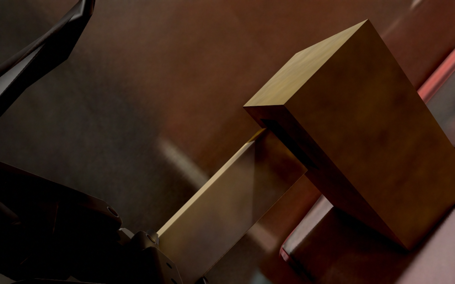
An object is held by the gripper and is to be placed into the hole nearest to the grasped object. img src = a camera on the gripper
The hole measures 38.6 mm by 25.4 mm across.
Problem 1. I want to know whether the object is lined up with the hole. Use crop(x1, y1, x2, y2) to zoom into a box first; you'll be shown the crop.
crop(150, 34, 400, 284)
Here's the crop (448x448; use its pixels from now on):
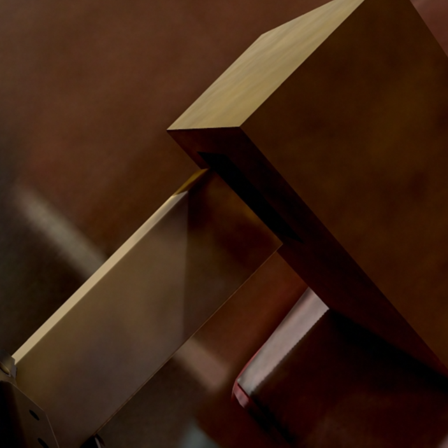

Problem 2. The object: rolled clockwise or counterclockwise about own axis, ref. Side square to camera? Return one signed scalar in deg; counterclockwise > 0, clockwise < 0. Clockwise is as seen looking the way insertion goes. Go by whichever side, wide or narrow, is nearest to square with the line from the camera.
-14

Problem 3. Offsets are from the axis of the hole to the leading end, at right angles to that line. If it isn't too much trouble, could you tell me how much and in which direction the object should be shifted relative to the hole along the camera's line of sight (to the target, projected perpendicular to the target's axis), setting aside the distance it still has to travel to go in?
4 mm toward the camera

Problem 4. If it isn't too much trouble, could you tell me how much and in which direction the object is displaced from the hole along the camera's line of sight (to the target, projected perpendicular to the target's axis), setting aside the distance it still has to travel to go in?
4 mm away from the camera

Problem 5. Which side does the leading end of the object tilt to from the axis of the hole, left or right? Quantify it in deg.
right, 1 degree

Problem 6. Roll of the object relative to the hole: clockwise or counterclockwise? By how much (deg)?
counterclockwise, 10 degrees

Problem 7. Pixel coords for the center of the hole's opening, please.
(247, 195)

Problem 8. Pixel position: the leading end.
(238, 204)

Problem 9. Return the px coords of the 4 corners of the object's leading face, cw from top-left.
(197, 169), (211, 167), (284, 243), (261, 235)

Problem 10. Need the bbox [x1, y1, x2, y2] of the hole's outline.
[196, 151, 305, 244]

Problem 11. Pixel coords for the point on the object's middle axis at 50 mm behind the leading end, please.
(131, 310)

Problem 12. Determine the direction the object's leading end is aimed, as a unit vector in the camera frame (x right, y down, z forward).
[0.71, -0.70, 0.04]

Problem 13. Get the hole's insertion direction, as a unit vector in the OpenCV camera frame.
[0.70, -0.71, 0.05]

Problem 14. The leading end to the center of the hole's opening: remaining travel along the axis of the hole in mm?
3 mm

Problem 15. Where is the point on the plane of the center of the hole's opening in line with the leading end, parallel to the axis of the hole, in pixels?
(245, 197)

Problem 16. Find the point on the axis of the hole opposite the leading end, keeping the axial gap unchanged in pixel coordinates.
(240, 202)
